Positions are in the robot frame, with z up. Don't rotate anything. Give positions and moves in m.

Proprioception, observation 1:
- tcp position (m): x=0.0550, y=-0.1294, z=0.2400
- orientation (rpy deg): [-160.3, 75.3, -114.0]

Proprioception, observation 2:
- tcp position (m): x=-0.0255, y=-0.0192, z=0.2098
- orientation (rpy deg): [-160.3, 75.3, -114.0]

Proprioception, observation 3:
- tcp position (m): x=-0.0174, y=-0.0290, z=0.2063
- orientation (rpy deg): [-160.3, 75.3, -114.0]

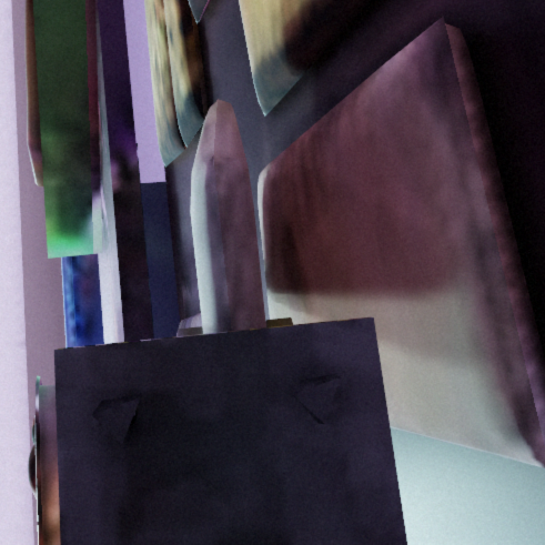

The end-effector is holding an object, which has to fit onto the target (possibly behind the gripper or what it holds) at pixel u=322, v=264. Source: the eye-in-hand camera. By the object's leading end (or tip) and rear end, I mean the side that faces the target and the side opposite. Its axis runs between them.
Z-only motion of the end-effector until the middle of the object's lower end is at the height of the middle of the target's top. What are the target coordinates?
x=-0.0174, y=-0.0290, z=0.1812
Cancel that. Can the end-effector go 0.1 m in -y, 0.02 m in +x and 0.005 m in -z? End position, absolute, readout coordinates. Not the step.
x=0.0026, y=-0.1290, z=0.2013
